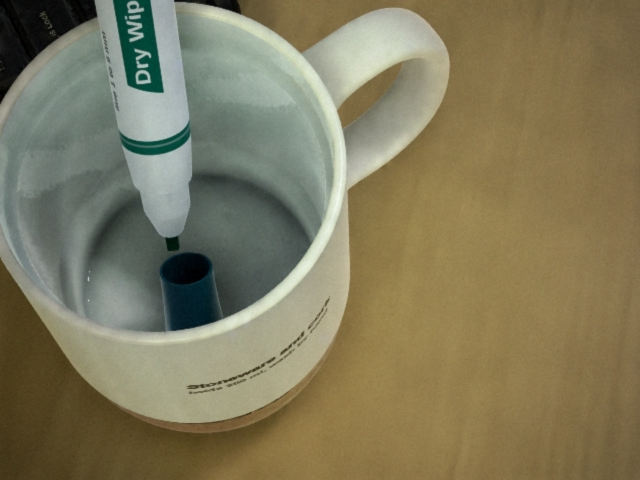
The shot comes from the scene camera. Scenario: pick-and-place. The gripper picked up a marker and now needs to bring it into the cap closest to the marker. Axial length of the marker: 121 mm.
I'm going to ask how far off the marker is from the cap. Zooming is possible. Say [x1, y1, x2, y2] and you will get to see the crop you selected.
[50, 140, 240, 330]
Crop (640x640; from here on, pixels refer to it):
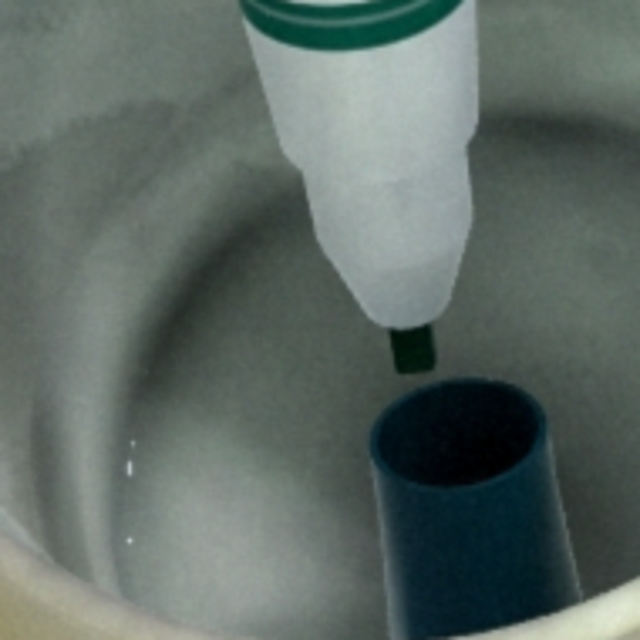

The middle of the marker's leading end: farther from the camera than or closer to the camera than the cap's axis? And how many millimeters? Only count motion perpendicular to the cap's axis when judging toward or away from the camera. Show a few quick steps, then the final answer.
Leading end at (419, 372), cap at (458, 434)
Gap along the axis ≈ 12.3 mm
Pushed straight in, it lands at (438, 492)
Its miss has a component of 54.2 px closer to the camera
Scale that way ≈ 7.97 px/mm
Offset = 54.2 / 7.97 = 6.8 mm
So: Closer, 6.8 mm

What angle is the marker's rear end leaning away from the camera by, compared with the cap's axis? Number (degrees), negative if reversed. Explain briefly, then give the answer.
If it were straight, the marker would be seen about 52° from end-on
It's seen about 52° from end-on
Its rear end leans 52 - 52 = 0°
So: 0

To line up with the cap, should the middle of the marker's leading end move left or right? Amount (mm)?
Right, 2.3 mm
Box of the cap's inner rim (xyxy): [377, 383, 538, 486]
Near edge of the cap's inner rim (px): (466, 485)
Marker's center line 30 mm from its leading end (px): (369, 60)
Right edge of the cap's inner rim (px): (538, 421)
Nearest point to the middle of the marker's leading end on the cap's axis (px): (439, 314)
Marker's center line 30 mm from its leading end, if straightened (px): (369, 61)
